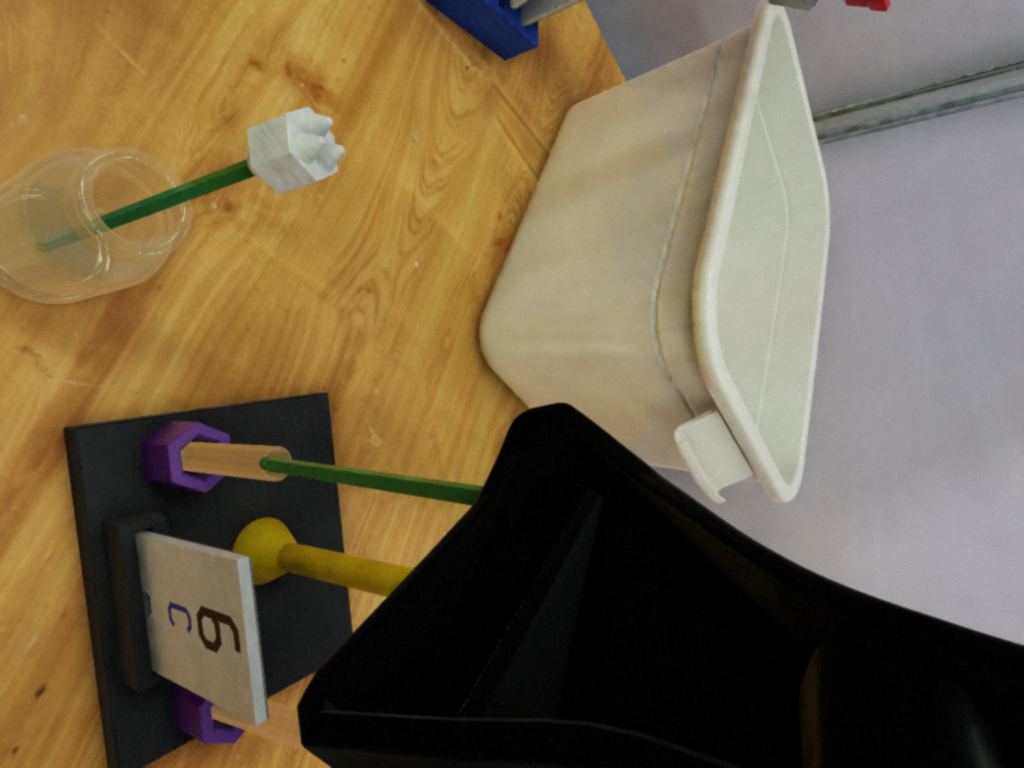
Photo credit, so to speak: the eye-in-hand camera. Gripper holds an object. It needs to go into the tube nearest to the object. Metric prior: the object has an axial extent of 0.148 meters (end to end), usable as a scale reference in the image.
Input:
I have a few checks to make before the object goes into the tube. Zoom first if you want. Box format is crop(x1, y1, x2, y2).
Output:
crop(180, 380, 370, 570)
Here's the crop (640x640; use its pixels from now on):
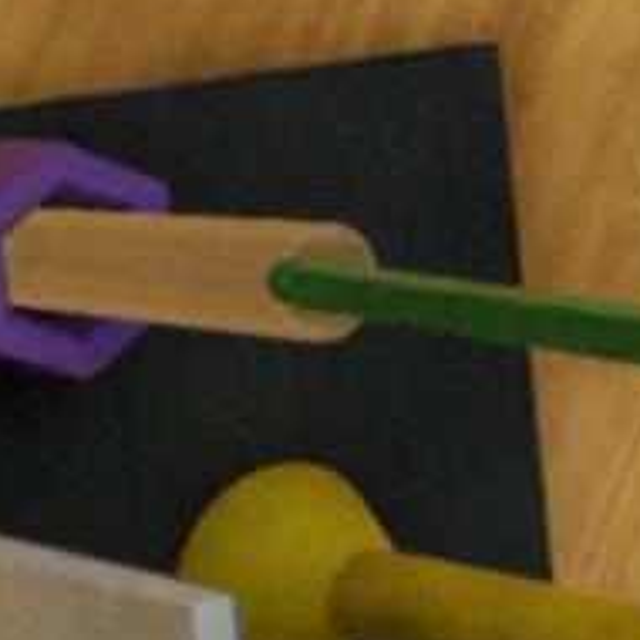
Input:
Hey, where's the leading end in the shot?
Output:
(279, 279)
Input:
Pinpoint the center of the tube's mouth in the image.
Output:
(326, 282)
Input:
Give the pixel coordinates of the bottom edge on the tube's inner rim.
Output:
(319, 332)
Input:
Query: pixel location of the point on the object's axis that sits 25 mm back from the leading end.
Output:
(415, 300)
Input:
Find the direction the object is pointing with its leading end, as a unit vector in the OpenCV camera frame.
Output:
[-0.76, 0.00, 0.65]
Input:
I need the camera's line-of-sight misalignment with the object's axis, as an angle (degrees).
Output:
29
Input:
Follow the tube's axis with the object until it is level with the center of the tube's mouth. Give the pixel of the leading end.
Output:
(241, 276)
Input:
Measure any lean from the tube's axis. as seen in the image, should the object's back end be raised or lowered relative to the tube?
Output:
it should be raised.
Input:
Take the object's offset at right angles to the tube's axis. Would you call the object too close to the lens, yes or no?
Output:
Yes
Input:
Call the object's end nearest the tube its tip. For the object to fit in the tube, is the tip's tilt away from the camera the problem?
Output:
Yes
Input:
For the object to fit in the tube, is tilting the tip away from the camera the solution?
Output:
No
